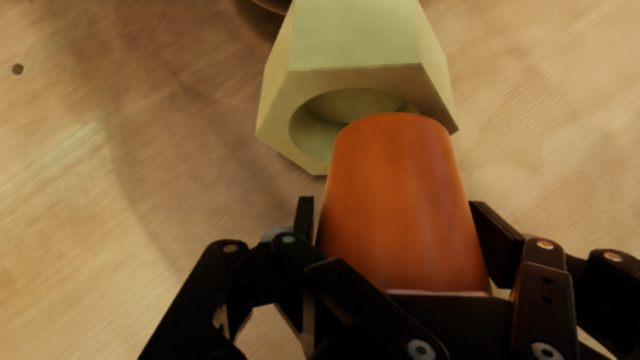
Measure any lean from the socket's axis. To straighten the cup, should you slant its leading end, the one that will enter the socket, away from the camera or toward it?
away
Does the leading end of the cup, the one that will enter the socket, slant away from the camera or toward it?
toward
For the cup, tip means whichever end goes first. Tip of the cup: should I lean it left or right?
Left.
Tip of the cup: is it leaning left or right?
Right.
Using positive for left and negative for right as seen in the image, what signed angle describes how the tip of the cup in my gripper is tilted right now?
-1.6°
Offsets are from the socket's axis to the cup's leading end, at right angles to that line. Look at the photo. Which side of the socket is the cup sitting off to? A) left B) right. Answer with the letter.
B
